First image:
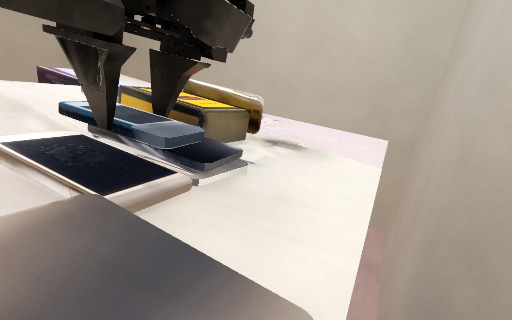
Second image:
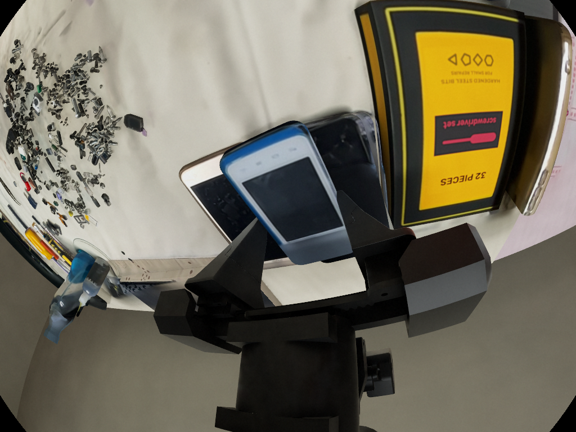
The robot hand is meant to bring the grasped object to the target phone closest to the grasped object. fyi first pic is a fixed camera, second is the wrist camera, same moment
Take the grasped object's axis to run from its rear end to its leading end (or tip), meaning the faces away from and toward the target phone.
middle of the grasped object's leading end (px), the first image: [132, 127]
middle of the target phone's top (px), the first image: [167, 135]
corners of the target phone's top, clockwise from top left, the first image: [82, 122], [142, 117], [246, 148], [206, 163]
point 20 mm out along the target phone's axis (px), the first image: [170, 116]
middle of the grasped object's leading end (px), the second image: [298, 204]
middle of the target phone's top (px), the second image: [337, 208]
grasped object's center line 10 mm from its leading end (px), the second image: [297, 213]
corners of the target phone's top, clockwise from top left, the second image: [252, 153], [360, 113], [393, 247], [321, 265]
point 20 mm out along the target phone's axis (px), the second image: [340, 226]
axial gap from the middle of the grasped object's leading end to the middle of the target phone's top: 6.1 mm
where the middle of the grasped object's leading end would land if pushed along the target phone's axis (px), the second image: [298, 198]
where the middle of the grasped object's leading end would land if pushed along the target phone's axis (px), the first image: [132, 133]

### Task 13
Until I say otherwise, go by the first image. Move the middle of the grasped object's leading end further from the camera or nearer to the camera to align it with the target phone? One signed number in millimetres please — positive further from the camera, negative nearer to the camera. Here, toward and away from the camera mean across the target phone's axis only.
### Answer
5.1

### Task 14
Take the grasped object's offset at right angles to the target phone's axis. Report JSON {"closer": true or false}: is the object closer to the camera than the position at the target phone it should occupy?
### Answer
{"closer": true}

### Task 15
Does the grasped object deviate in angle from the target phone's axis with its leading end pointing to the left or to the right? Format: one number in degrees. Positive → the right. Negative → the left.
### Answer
-1

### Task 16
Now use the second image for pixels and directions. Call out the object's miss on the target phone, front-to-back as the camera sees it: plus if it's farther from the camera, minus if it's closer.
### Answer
-11.9 mm

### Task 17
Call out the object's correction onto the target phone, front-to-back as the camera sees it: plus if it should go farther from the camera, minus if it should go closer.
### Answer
+11.9 mm
